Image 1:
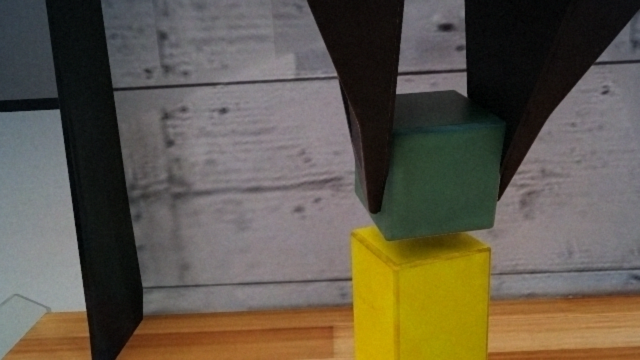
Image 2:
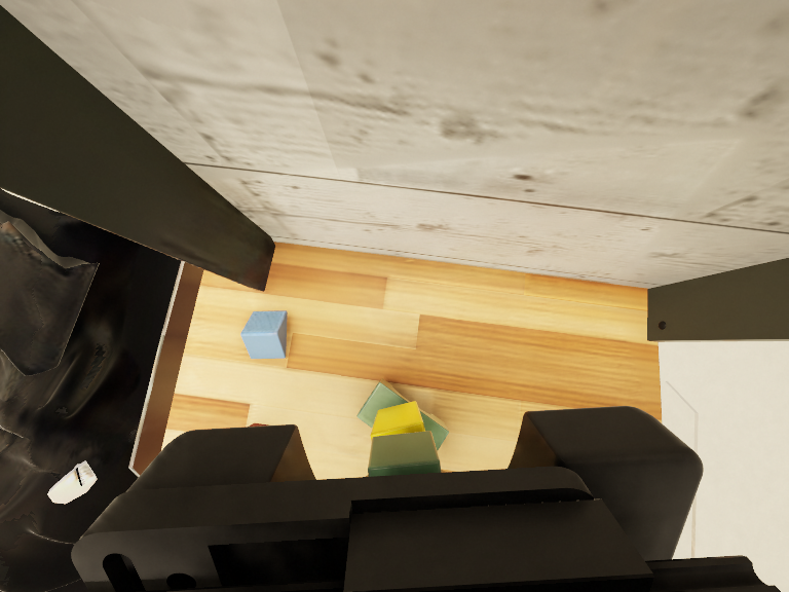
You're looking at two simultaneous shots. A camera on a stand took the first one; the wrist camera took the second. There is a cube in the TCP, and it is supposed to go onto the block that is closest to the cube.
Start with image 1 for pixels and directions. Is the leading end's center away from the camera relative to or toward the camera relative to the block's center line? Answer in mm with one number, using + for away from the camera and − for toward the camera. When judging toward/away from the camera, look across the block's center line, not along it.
-0.1
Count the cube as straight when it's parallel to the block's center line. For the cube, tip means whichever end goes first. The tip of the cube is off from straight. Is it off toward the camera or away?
away
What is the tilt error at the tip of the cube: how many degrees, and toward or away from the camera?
8° away from the camera
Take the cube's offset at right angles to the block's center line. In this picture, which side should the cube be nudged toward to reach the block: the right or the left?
It should be nudged toward the left.
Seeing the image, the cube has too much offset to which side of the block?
The right
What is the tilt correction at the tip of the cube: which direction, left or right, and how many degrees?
Right, 4°
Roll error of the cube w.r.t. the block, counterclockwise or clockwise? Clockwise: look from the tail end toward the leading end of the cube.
Clockwise
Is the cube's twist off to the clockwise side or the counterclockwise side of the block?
clockwise
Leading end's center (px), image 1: (420, 210)
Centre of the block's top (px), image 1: (417, 237)
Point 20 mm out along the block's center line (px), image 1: (416, 166)
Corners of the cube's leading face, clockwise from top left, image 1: (353, 193), (448, 183), (495, 230), (385, 244)
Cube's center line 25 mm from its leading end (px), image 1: (425, 123)
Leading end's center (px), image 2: (404, 462)
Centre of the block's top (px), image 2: (402, 456)
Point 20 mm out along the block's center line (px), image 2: (403, 471)
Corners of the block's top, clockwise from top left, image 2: (369, 434), (422, 421), (436, 478), (381, 492)
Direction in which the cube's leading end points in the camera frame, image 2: [-0.01, 0.01, 1.00]
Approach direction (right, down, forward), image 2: [0.01, 0.15, 0.99]
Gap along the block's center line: 7.7 mm
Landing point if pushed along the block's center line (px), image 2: (404, 456)
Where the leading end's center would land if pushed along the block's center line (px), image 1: (420, 237)
